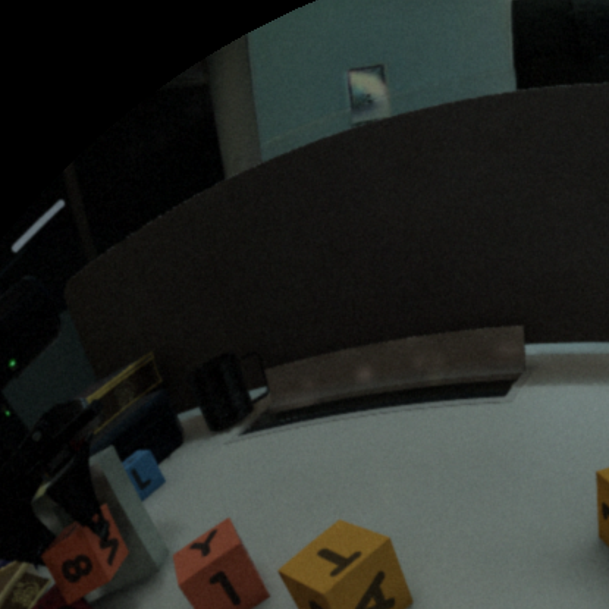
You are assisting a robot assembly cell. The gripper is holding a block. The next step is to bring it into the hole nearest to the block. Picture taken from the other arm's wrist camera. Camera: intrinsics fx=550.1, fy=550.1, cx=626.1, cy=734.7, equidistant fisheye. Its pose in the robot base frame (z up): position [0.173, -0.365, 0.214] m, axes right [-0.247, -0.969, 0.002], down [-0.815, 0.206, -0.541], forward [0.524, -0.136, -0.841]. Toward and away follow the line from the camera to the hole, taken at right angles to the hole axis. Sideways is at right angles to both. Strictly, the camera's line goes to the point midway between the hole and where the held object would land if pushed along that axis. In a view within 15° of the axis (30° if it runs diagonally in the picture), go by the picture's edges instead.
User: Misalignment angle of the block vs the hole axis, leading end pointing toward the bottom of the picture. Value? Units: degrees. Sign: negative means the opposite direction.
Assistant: 4
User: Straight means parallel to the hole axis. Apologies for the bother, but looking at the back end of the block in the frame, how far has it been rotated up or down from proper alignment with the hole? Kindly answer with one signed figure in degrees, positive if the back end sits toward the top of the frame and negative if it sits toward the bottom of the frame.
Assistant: +4°
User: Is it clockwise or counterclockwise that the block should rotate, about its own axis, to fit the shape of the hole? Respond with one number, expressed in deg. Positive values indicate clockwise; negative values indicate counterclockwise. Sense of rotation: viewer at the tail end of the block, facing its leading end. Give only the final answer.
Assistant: 0
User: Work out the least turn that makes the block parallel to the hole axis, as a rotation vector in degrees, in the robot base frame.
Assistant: [0, -8, -9]
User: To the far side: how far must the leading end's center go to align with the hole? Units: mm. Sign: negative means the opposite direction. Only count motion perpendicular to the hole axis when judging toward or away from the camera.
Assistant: 8.6
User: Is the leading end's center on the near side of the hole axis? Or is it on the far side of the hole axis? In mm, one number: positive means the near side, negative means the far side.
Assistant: 8.6
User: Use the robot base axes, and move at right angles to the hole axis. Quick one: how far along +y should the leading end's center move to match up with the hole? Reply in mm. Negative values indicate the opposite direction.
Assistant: 16.2
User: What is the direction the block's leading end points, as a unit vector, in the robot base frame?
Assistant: [0.98, 0.15, -0.14]
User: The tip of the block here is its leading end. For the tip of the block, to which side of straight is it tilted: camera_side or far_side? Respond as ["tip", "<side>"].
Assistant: ["tip", "far_side"]
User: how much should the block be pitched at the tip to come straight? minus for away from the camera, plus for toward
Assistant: +11°
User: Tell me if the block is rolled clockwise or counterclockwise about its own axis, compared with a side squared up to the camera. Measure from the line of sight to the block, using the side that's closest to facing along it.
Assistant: clockwise
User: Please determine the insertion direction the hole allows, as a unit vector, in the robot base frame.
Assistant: [1.00, 0.00, 0.00]
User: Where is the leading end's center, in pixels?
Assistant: [96, 540]
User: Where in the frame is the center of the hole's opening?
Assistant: [82, 520]
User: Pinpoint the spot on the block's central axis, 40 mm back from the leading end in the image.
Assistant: [78, 562]
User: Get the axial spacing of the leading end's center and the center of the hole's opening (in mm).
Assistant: 16.4 mm
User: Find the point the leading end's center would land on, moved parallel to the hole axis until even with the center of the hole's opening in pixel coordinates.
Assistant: [104, 528]
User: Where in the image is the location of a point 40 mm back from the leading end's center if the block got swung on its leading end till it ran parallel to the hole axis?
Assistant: [77, 570]
